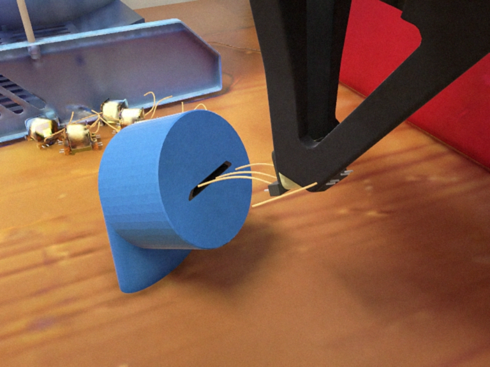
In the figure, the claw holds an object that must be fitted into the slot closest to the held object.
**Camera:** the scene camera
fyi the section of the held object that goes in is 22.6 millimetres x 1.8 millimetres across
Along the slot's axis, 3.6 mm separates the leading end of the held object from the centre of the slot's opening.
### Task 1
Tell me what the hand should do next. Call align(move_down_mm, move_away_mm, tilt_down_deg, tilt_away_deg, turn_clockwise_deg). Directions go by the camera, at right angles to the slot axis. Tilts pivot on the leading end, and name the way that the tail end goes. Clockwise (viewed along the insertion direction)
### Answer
align(0.3, -0.1, 1, 0, -13)

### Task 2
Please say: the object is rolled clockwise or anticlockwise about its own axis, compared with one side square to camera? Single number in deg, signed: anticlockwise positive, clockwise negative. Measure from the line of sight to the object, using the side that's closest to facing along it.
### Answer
11

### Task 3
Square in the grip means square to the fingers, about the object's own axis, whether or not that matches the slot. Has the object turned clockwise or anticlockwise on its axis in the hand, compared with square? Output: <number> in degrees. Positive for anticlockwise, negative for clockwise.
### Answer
-5
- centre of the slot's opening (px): (210, 178)
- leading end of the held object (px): (217, 177)
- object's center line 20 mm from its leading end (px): (261, 170)
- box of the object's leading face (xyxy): [198, 168, 235, 186]
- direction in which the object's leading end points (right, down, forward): [-0.78, 0.10, 0.62]
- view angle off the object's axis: 49 degrees
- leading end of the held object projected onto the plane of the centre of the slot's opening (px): (210, 177)
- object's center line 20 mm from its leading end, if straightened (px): (262, 172)
